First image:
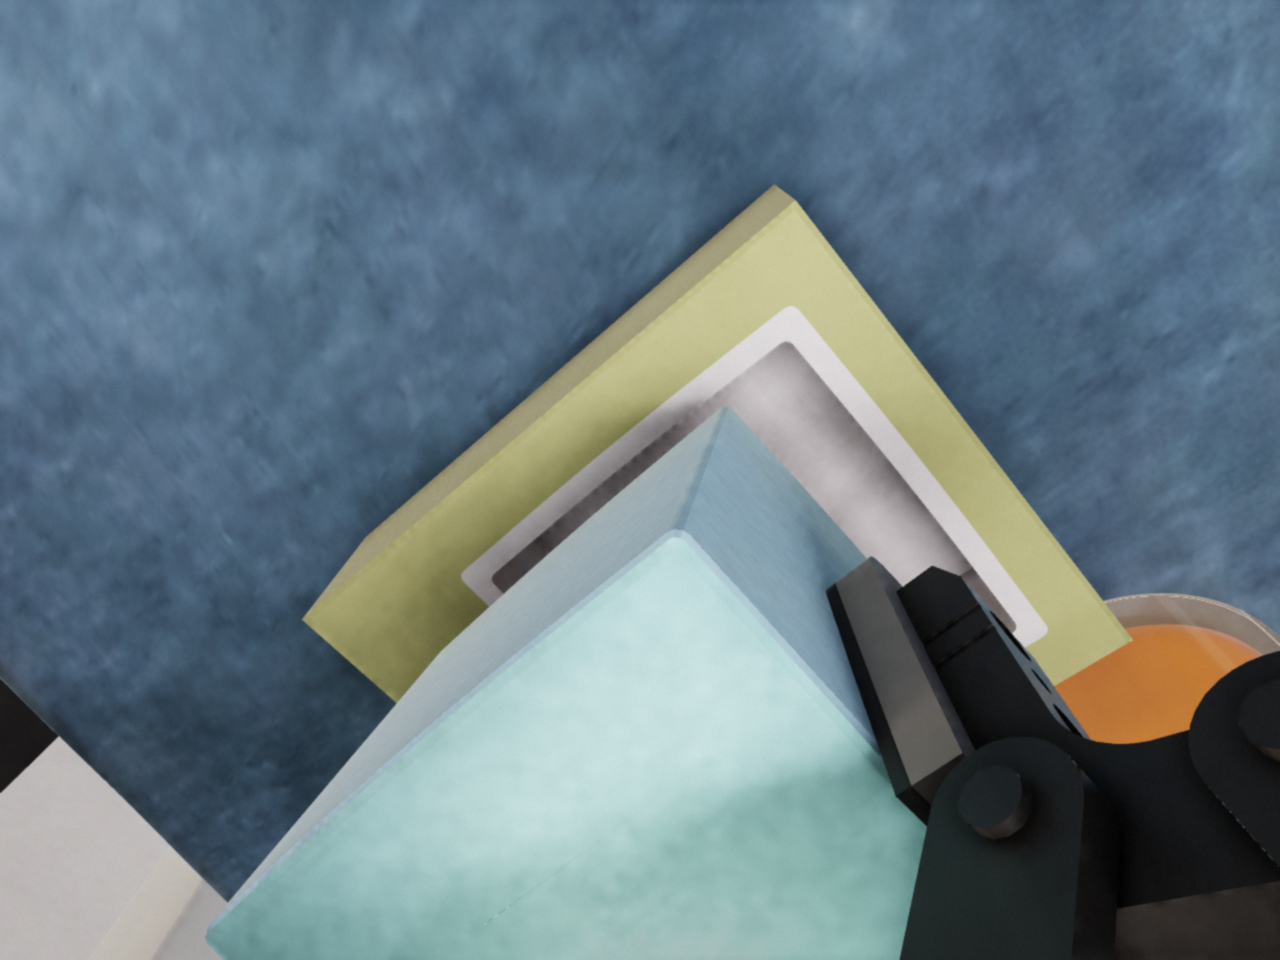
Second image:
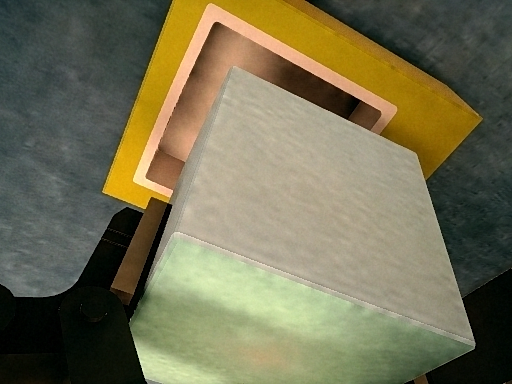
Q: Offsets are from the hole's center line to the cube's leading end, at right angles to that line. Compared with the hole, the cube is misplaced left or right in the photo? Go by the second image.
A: Right

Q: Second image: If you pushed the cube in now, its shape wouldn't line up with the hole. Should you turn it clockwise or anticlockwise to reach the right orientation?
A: Turn it clockwise.

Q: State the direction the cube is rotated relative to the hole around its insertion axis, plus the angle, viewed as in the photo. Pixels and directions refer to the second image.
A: counterclockwise, 2°

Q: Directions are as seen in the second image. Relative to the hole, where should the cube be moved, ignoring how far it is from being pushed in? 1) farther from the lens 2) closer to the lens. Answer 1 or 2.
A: 2

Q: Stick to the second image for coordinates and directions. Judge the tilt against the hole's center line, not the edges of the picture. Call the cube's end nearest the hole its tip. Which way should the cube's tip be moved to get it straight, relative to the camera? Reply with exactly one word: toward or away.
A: away

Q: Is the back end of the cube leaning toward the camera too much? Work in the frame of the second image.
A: No

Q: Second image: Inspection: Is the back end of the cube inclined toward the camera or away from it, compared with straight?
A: The back end is inclined 8° away from the camera.

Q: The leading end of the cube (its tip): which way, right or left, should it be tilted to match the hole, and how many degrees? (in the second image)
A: Left, 5°
